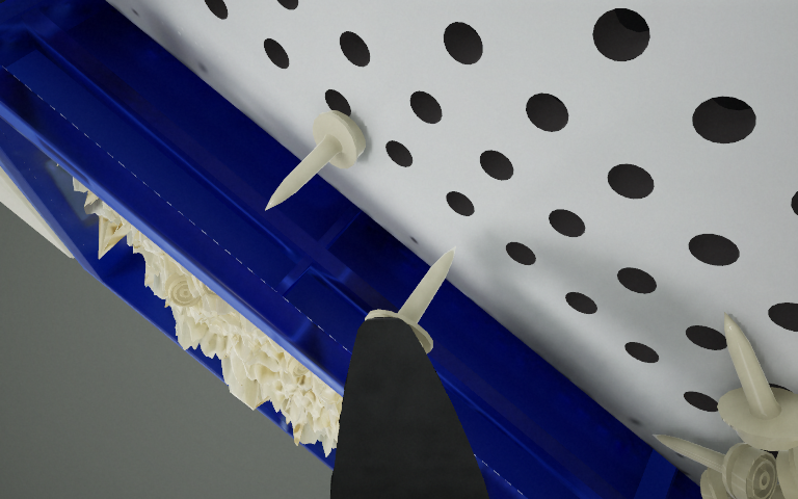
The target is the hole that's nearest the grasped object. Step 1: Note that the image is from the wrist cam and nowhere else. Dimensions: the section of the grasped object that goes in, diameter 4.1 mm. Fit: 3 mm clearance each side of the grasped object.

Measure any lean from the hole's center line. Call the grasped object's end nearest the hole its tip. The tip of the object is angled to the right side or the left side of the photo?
It is angled to the left side.
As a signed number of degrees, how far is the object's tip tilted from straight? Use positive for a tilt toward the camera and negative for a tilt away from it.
-2°
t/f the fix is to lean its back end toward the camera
false
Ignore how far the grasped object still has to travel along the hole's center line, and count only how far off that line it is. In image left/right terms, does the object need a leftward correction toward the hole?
Yes
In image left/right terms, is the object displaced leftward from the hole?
No
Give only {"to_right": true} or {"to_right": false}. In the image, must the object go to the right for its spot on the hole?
{"to_right": false}
